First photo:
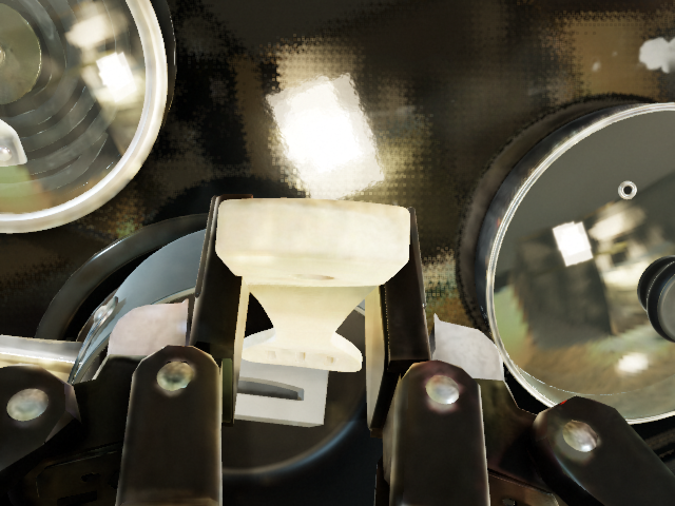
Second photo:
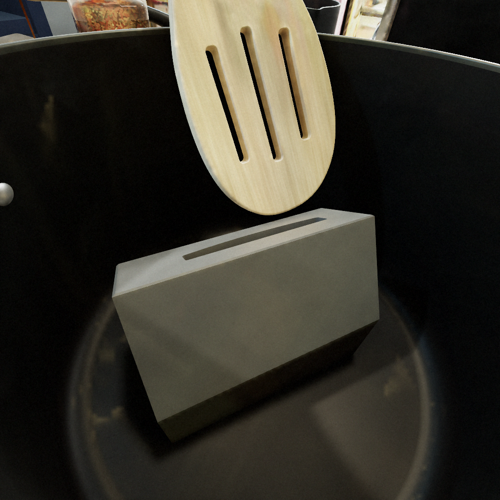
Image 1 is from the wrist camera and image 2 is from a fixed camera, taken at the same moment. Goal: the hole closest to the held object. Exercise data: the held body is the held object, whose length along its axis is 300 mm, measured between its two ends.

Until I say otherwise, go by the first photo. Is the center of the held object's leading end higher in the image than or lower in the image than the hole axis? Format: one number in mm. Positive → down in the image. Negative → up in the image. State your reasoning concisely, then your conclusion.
Leading end at (299, 361), hole at (253, 386)
Gap along the axis ≈ 3.2 mm
Pushed straight in, it lands at (298, 362)
Its miss has a component of 25.1 px up in the image
Scale that way ≈ 1.91 px/mm
Offset = 25.1 / 1.91 = 13.1 mm
Final answer: -13.1

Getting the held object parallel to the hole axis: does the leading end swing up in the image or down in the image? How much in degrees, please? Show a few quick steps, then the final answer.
Leading end at (299, 361)
50 mm back along its center line: (300, 354)
If it were straight, that would be at (316, 349)
The difference has a component of 5.5 px down in the image
At about 2.16 px/mm, that's 5.5 / 2.16 = 2.5 mm
Its tail end leans asin(2.5 / 50) = 3° that way, so its leading end points up in the image
Final answer: 3° down

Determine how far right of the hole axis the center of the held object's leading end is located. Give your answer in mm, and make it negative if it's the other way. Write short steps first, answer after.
Leading end at (299, 361), hole at (253, 386)
Gap along the axis ≈ 3.2 mm
Pushed straight in, it lands at (298, 362)
Its miss has a component of 44.7 px right
Scale that way ≈ 1.89 px/mm
Offset = 44.7 / 1.89 = 23.7 mm
Final answer: +23.7

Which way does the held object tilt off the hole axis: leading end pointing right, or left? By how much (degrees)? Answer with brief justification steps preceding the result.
Leading end at (299, 361)
50 mm back along its center line: (300, 354)
If it were straight, that would be at (316, 349)
The difference has a component of 16.0 px left
At about 2.13 px/mm, that's 16.0 / 2.13 = 7.5 mm
Its tail end leans asin(7.5 / 50) = 9° that way, so its leading end points right
Final answer: 9° right

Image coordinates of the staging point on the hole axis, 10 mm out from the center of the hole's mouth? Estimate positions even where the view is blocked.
(255, 384)

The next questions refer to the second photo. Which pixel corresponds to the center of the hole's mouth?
(257, 235)

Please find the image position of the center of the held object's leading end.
(288, 209)

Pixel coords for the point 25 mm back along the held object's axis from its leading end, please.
(273, 149)

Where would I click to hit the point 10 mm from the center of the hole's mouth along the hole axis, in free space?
(252, 208)

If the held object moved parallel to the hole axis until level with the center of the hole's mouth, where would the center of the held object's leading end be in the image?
(289, 216)
